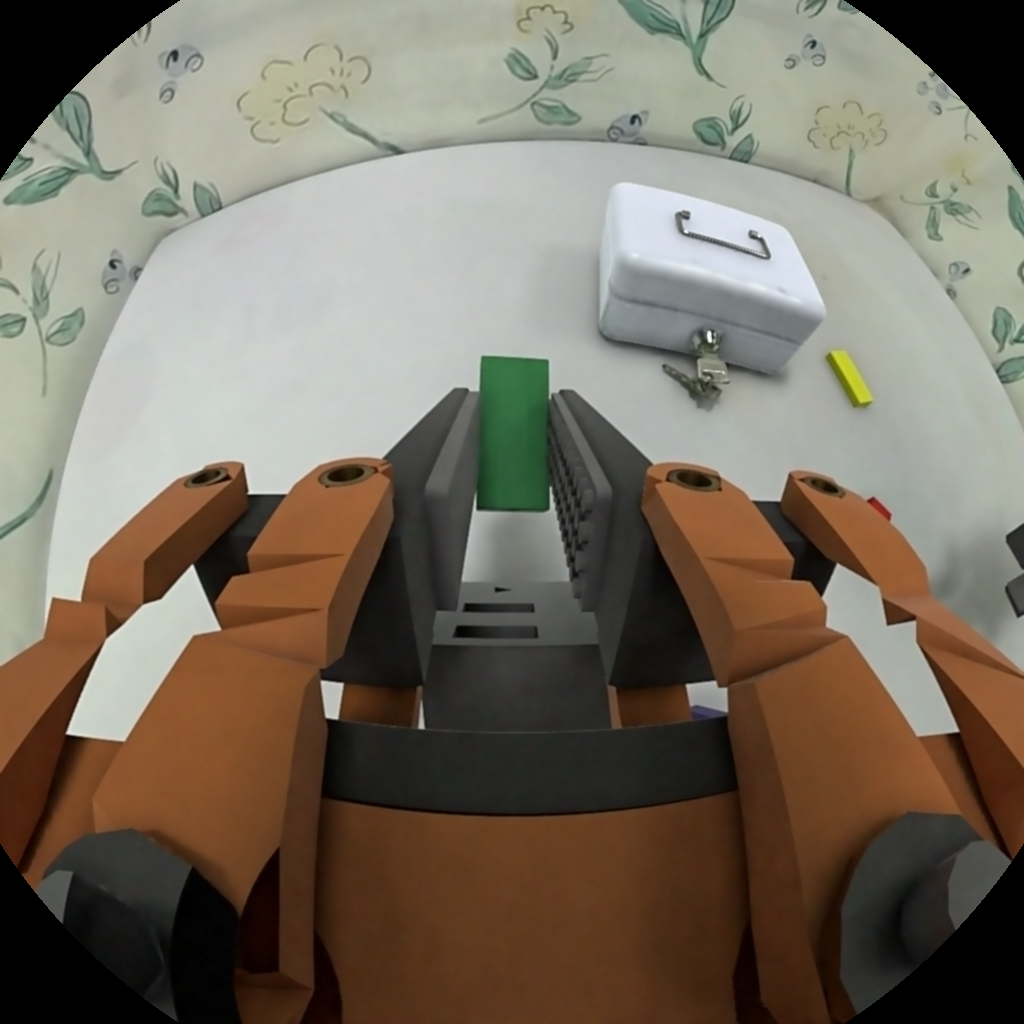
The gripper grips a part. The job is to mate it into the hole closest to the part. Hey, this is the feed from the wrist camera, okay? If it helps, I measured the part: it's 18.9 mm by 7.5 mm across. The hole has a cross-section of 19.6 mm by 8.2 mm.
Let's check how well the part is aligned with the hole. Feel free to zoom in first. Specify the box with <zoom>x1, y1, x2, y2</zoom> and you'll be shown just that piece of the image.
<zoom>310, 260, 720, 670</zoom>
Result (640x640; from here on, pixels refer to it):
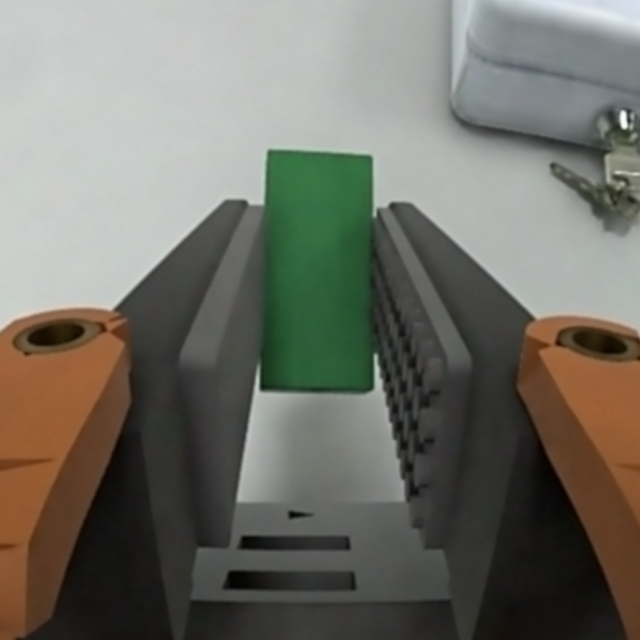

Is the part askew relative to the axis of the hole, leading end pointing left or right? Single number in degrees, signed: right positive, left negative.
-1

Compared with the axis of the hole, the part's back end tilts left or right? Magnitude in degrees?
Right, 1 degree

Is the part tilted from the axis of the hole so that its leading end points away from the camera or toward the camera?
Toward

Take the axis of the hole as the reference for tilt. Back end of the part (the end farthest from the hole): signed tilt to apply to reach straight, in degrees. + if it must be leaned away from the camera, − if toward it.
-11°

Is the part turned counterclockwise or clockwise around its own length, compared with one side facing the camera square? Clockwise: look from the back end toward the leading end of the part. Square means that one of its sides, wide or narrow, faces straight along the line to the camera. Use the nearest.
Counterclockwise

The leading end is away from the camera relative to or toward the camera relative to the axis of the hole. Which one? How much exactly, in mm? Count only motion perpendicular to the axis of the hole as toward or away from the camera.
Toward, 0.1 mm

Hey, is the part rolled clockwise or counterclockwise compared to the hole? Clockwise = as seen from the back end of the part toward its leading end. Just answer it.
Counterclockwise

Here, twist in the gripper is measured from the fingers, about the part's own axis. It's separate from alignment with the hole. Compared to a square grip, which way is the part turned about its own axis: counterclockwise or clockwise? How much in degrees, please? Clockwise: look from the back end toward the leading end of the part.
Counterclockwise, 5 degrees
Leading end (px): [315, 391]
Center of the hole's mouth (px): [294, 543]
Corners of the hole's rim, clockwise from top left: [241, 535], [349, 535], [351, 550], [235, 550]
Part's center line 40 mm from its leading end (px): [318, 171]
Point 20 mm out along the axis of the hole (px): [293, 430]

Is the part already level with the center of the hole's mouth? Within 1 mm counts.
No
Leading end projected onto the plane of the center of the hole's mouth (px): [315, 543]
